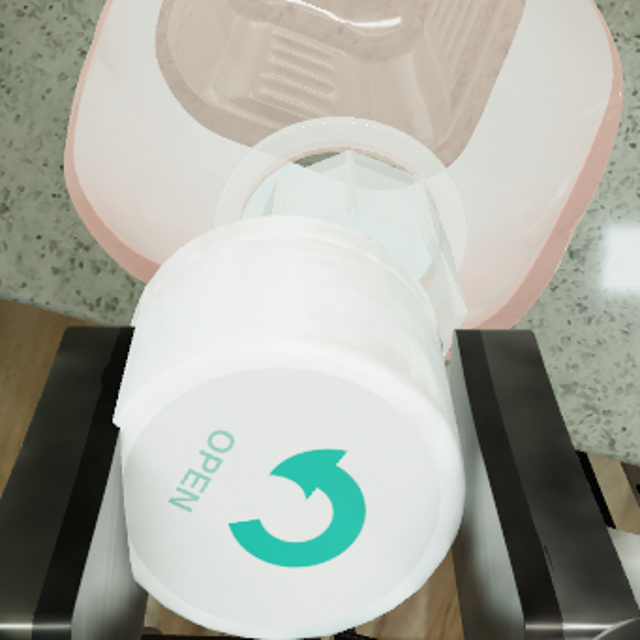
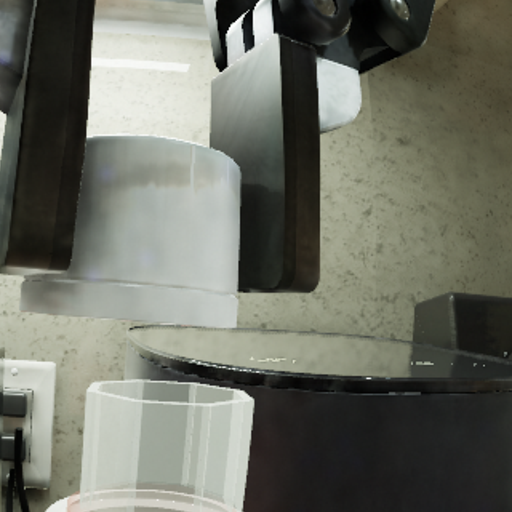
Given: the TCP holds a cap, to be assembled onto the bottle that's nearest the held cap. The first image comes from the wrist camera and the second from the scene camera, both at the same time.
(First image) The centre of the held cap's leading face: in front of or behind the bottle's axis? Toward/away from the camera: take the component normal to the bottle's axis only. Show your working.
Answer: The first image: leading end at [285, 351], bottle at [352, 312]
The second image: leading end at [127, 320], bottle at [170, 391]
Let g be the gap along the axis, d the offset away from the first image's camera, and s the offset to the right in the first image
s ≈ -7.0 mm
In the first image it looks 3.6 mm out along the axis: 0.47 g + 0.88 d + 0.06 s = 3.6
In the second image it looks 9.6 mm out along the axis: 0.99 g - 0.12 d + 0.06 s = 9.6
Solving: g = 10.0 mm, d = -0.8 mm
Final answer: In front

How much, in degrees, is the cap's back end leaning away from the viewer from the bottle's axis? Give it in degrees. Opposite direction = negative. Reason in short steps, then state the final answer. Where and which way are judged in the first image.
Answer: If it were straight, the cap would be seen about 30° from end-on
It's seen about 31° from end-on
Its back end leans 31 - 30 = 1° away from the viewer, so its leading end points toward the viewer
Final answer: 1

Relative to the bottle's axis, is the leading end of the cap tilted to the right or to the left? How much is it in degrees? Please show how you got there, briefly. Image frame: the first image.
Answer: Leading end at [285, 351]
20 mm back along its center line: [279, 479]
If it were straight, that would be at [274, 477]
The difference has a component of 4.6 px to the right
At about 12.17 px/mm, that's 4.6 / 12.17 = 0.4 mm
Its back end leans asin(0.4 / 20) = 1° that way, so its leading end points to the left
Final answer: Left, 1 degree
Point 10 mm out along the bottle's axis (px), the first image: [354, 360]
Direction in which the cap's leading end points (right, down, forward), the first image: [-0.01, -0.35, 0.94]
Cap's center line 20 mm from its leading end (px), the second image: [137, 182]
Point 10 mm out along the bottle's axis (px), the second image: [174, 322]
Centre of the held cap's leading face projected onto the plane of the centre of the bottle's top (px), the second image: [123, 390]
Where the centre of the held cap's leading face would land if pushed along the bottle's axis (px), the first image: [289, 304]

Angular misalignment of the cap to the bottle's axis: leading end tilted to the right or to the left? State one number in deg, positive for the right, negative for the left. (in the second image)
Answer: -1
